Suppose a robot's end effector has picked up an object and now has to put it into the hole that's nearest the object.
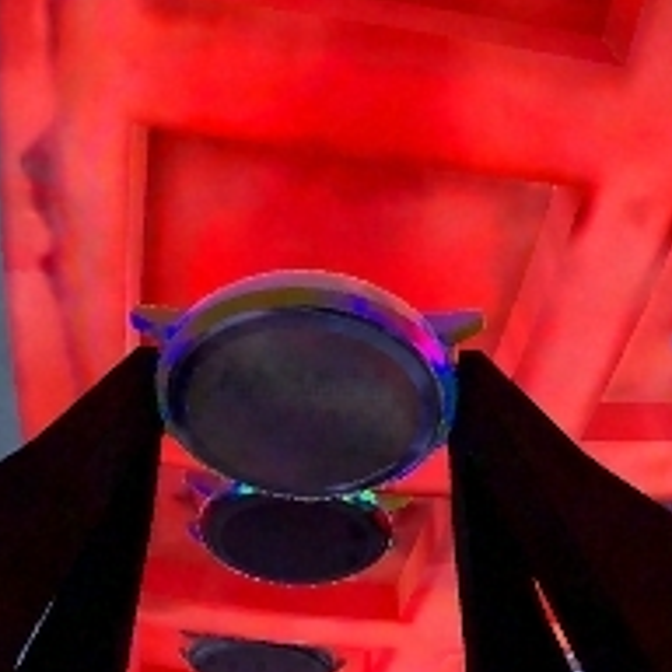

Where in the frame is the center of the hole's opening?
(332, 306)
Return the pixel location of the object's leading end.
(308, 363)
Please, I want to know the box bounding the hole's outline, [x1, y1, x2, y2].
[124, 120, 586, 438]
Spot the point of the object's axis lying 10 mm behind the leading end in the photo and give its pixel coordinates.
(304, 410)
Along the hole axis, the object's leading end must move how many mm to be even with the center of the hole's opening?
12.5 mm
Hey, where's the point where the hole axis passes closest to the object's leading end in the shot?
(330, 359)
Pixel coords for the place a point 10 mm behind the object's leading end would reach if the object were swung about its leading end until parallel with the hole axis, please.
(304, 411)
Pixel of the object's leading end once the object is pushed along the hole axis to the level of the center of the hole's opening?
(312, 310)
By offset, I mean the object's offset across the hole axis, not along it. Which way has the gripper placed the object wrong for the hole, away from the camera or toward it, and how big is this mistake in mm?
Away from the camera, 1.1 mm.
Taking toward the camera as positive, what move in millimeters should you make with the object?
1.1 mm
